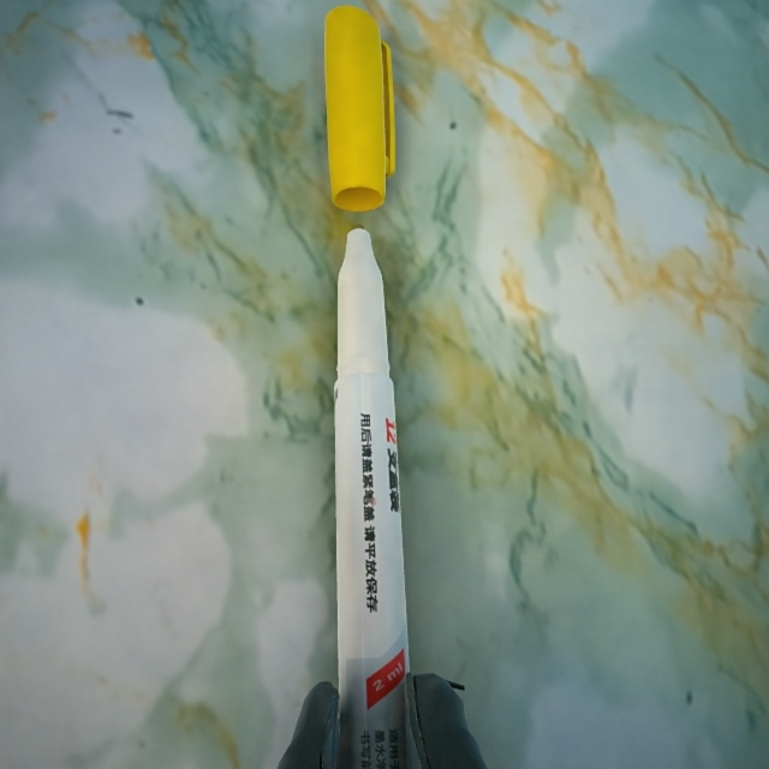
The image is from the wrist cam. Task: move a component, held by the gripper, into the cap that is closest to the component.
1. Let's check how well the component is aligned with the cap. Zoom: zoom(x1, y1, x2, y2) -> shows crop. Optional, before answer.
zoom(170, 60, 470, 360)
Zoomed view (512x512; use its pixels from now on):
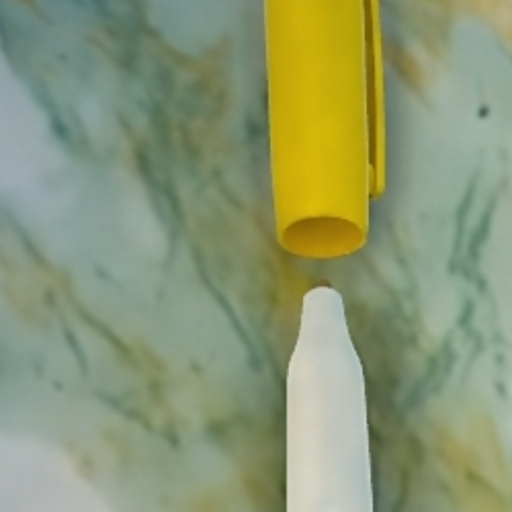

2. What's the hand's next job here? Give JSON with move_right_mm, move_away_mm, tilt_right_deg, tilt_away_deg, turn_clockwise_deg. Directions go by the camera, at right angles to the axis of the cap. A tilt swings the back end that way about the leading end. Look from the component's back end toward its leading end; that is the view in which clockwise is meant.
{"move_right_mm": 0.3, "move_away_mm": 6.1, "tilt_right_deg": 0, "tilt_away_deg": 8, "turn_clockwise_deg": 0}

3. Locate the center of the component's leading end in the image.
(321,279)

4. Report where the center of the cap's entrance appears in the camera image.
(322,237)

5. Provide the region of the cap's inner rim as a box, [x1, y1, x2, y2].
[283, 216, 362, 257]

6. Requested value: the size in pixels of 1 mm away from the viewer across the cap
4.3

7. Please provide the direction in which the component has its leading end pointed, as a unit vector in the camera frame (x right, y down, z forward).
[-0.04, -0.92, 0.38]

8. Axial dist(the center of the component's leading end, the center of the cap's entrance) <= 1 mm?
no

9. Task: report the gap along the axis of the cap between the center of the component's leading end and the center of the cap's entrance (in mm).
8.5

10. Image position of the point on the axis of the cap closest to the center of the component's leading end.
(325,304)

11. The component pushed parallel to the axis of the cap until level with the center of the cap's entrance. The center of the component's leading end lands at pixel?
(319,210)

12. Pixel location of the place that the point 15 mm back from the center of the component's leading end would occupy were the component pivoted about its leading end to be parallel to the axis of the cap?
(326,406)
